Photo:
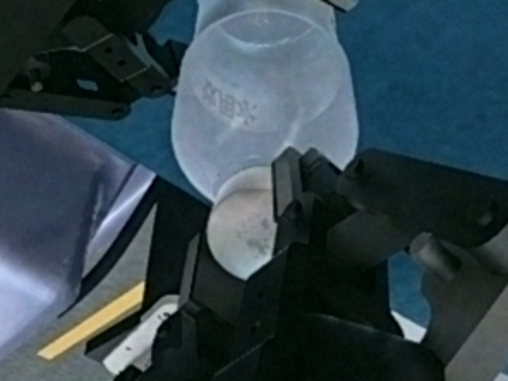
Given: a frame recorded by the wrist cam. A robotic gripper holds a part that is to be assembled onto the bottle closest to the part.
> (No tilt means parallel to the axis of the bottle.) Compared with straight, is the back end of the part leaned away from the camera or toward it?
Toward the camera
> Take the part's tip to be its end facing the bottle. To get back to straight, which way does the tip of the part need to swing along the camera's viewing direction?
Toward the camera
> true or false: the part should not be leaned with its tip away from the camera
true
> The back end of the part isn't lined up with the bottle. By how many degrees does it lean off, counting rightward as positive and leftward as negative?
-4°
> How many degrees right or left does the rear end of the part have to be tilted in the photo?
4° right.
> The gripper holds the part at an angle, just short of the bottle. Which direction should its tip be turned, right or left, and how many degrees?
Left, 4 degrees
